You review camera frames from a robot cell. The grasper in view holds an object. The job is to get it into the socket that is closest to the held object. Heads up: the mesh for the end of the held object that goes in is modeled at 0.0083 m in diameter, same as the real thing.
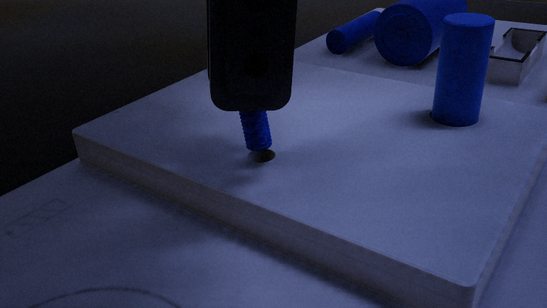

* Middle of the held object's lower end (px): (259, 145)
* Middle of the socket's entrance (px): (261, 155)
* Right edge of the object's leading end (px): (272, 143)
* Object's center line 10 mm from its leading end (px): (253, 117)
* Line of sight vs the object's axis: 61°
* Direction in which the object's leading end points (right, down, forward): [0.16, 0.85, 0.50]
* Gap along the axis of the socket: 6 mm
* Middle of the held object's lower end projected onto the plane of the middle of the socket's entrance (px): (260, 160)
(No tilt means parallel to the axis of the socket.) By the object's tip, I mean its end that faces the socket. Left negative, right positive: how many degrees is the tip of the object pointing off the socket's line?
6°
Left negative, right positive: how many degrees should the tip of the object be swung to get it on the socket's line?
-6°
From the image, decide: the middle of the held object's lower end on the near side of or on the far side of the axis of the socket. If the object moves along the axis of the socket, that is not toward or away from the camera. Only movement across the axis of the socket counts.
Near side
